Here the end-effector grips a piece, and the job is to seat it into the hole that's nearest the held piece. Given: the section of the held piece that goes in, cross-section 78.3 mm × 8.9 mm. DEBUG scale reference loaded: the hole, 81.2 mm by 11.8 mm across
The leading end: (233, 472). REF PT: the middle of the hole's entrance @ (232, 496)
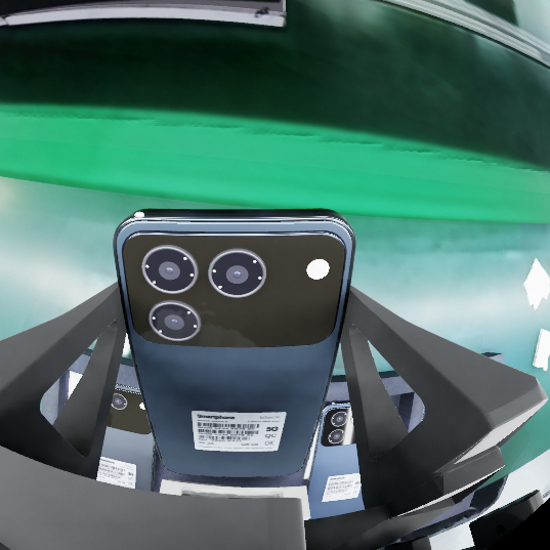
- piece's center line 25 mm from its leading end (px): (233, 454)
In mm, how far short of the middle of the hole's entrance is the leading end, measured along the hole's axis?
Hard to tell from this far: about 81 to 111 mm. A closer look would settle it.
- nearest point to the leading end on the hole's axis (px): (249, 453)
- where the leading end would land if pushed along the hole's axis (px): (220, 511)
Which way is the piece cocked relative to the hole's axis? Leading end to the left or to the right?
right
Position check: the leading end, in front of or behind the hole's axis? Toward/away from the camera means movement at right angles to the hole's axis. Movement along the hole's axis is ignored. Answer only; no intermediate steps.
in front
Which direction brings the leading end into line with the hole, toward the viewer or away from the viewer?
away
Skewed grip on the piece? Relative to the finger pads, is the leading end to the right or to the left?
right
